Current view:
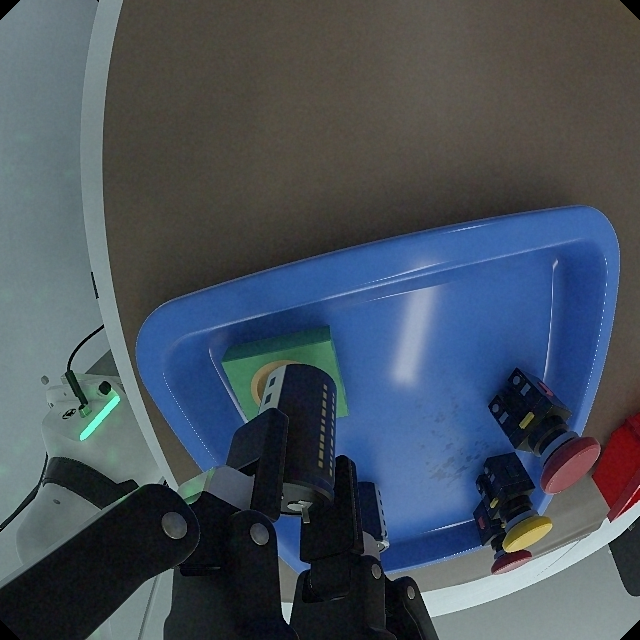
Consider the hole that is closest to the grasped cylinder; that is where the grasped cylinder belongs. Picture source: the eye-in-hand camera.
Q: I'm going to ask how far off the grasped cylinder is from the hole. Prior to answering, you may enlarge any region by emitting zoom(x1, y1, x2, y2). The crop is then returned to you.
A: zoom(180, 260, 470, 550)
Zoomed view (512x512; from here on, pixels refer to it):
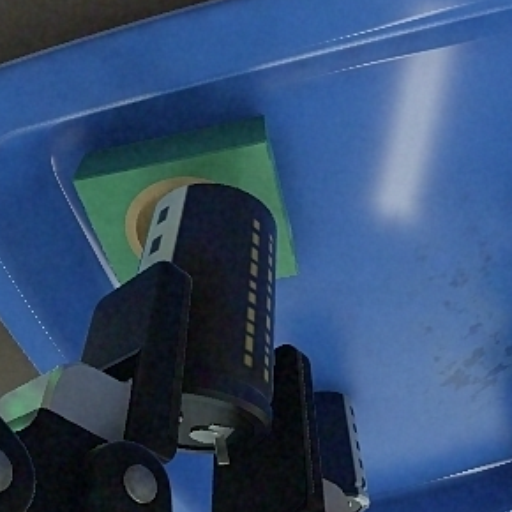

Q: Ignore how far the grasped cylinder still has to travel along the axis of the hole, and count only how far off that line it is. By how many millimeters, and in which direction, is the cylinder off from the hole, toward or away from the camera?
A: 16.3 mm toward the camera

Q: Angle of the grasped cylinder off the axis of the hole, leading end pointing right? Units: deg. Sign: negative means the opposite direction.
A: 3

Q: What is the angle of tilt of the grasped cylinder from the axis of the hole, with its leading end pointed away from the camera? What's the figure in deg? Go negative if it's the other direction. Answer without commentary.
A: -9

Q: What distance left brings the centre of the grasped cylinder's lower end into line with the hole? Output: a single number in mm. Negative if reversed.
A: 6.2

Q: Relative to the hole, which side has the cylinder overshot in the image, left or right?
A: Right
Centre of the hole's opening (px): [190, 233]
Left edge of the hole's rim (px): [135, 226]
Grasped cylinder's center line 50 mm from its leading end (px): [187, 417]

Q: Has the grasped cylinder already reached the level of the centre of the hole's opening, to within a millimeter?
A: No
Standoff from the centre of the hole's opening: 18.0 mm
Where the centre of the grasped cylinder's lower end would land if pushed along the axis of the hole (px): [217, 188]
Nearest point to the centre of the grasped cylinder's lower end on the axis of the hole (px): [184, 274]
